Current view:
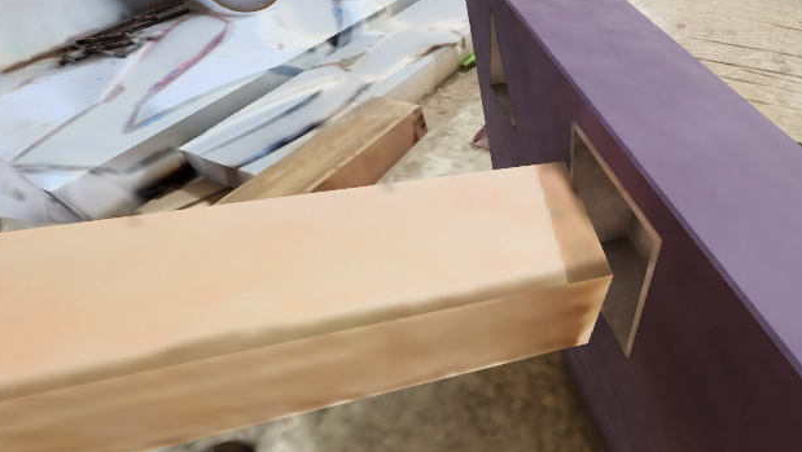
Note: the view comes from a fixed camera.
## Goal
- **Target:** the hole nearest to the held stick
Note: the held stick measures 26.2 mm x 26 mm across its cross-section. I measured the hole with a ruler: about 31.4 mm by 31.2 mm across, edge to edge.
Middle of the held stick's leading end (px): (577, 259)
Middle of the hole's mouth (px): (601, 246)
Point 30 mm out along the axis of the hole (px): (450, 288)

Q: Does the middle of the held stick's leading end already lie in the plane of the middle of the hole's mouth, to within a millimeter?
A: No
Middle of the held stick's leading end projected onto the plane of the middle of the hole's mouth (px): (598, 253)
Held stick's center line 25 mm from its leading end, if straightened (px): (454, 294)

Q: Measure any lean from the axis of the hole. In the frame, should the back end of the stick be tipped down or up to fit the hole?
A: down

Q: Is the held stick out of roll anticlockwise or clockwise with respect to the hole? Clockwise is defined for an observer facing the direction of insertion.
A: Clockwise

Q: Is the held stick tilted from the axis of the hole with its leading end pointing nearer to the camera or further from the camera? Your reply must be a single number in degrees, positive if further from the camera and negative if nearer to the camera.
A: 0

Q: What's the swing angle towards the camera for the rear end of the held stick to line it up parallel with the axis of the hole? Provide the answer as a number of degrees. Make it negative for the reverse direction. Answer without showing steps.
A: 0

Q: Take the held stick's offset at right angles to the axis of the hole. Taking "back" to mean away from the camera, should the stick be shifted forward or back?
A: forward

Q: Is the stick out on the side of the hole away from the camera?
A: Yes
